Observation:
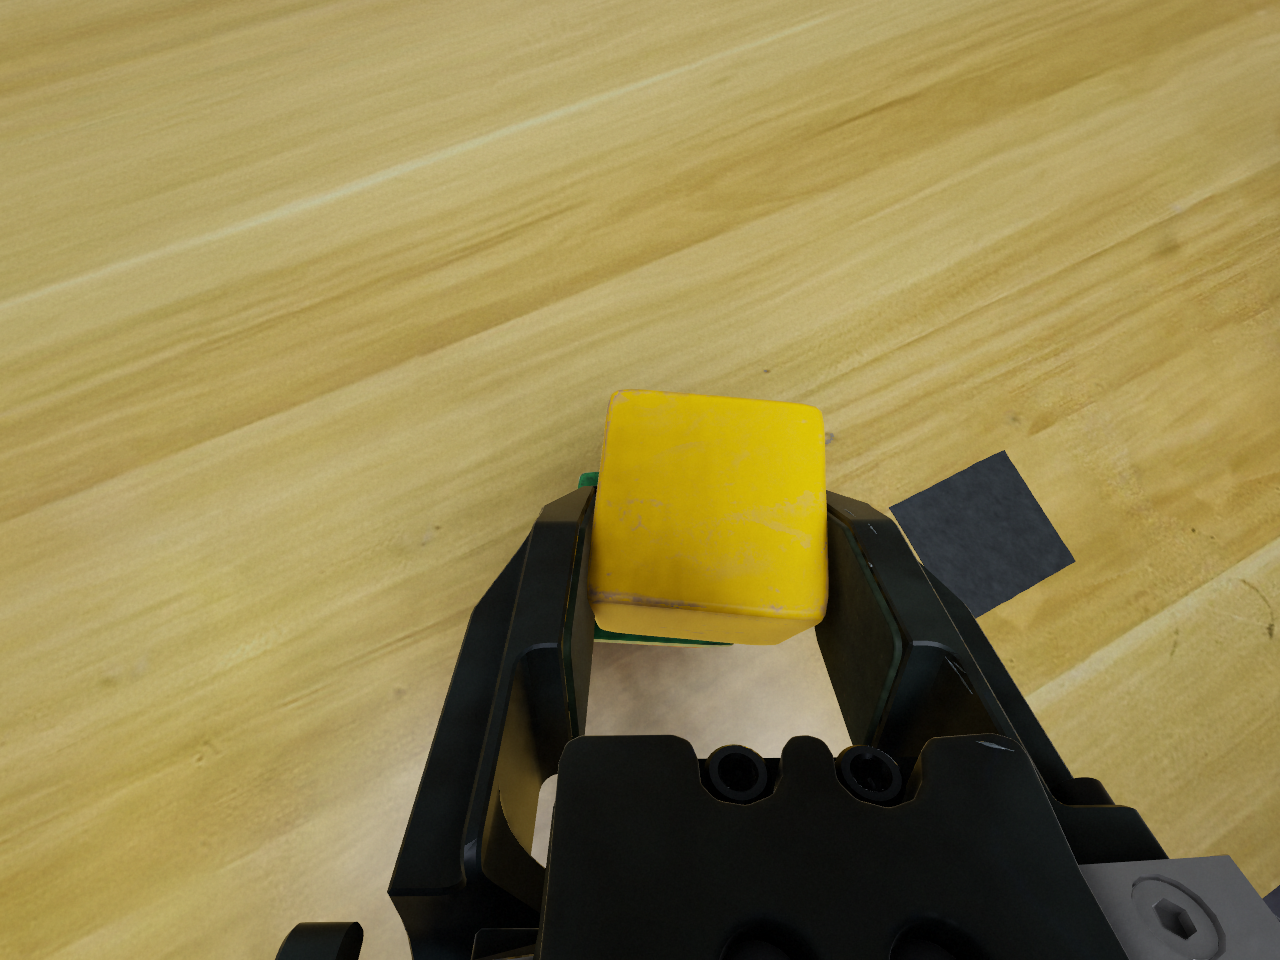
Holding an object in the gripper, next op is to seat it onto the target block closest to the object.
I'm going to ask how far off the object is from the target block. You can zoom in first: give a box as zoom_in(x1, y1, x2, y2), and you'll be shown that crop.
zoom_in(450, 340, 870, 760)
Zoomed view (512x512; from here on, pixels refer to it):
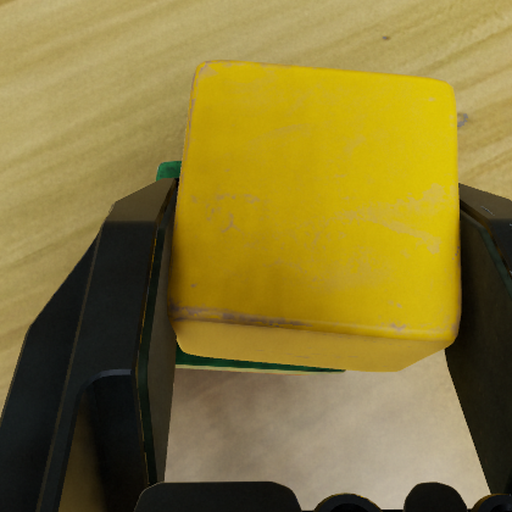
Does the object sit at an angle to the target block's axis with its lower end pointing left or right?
right
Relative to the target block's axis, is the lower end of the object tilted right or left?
right
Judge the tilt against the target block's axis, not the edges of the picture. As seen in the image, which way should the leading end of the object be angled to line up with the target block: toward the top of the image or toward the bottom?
top
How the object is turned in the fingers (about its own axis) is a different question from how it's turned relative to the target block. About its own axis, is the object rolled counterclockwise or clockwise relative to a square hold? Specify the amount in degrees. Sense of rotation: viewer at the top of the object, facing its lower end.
clockwise, 5.6°
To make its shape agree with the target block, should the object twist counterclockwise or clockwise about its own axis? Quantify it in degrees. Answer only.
counterclockwise, 2.4°
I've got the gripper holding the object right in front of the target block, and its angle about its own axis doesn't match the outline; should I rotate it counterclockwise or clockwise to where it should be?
Rotate it 2.4° counterclockwise.
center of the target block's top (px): [251, 262]
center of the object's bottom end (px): [294, 258]
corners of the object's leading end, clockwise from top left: [201, 153], [399, 170], [398, 375], [178, 355]
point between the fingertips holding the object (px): [299, 187]
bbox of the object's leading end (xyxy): [178, 153, 399, 375]
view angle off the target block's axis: 10.0°
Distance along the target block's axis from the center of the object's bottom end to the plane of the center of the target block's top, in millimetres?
Hard to tell when looking along the axis: about 0 to 7 mm. A side view would help.
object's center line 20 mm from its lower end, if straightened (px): [311, 240]
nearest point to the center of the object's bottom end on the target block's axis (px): [253, 259]
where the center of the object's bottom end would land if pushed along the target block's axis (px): [292, 261]
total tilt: 6.3°
